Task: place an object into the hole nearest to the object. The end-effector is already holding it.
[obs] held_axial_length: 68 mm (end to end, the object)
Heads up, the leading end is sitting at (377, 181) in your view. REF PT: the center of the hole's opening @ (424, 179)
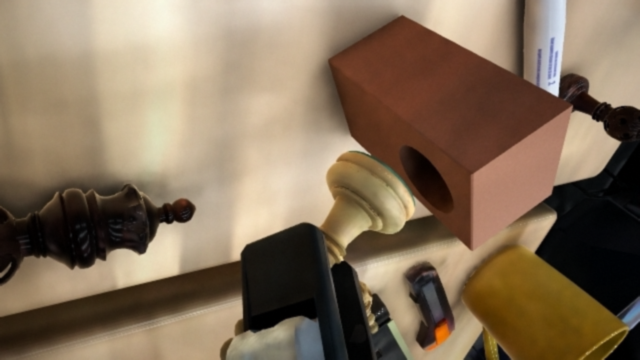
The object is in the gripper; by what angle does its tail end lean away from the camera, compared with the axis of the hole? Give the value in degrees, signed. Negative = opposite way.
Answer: -9
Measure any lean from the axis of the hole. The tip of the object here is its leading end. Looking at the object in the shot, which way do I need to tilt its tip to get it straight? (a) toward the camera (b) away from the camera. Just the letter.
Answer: a
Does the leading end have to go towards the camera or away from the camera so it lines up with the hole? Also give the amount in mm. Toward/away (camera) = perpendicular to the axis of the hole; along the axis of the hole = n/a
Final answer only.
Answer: Away, 19 mm
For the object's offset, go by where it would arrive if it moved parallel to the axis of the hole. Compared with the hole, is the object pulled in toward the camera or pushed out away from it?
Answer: Pulled in
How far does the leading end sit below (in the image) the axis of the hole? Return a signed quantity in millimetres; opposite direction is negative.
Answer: -8
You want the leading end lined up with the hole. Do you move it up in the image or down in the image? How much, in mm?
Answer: Down, 8 mm
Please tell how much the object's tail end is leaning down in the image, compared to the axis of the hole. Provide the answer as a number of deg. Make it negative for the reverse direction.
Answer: 15
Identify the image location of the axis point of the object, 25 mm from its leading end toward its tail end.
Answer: (327, 241)
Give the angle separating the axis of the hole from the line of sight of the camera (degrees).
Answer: 70 degrees
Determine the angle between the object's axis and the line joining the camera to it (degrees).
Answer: 67 degrees
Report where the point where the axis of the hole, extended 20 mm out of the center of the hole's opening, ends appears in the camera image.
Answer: (380, 209)
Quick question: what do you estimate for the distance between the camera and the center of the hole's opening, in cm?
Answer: 15.6 cm
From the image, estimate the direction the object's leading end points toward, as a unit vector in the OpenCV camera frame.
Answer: [0.64, -0.70, 0.31]
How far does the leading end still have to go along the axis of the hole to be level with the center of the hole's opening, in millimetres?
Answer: 20 mm
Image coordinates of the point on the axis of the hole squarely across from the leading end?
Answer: (380, 209)
